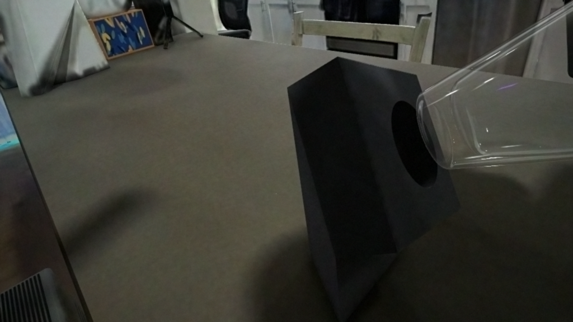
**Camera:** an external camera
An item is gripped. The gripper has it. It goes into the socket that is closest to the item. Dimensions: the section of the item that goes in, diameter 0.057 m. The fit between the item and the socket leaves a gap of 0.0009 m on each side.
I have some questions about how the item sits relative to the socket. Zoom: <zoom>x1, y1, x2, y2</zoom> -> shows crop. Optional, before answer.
<zoom>323, 0, 573, 250</zoom>
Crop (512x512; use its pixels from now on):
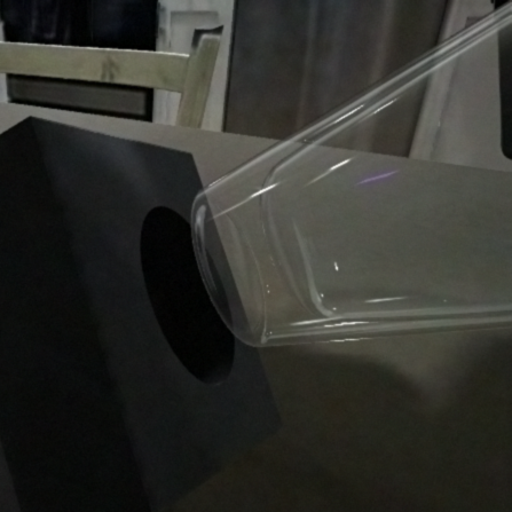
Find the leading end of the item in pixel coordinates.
x=230, y=266
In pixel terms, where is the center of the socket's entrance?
x=190, y=293
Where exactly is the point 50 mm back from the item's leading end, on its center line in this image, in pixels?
x=426, y=203
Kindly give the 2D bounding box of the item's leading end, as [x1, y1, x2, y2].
[188, 188, 267, 347]
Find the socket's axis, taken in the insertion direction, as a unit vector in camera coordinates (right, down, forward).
[-0.68, 0.27, 0.68]
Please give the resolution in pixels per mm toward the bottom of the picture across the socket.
3.2
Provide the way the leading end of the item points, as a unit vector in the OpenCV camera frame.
[-0.68, 0.26, 0.69]
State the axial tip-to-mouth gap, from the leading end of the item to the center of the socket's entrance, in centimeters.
1.3 cm
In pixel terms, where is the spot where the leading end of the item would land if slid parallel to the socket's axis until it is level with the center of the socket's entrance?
x=187, y=281
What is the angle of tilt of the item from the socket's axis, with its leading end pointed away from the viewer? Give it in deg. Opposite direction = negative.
0.5
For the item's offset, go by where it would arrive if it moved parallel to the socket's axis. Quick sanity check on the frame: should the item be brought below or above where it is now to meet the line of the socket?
Below
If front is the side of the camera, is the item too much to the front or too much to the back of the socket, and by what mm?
Too much to the back, 1 mm.
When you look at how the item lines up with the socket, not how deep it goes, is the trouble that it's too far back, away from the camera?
Yes
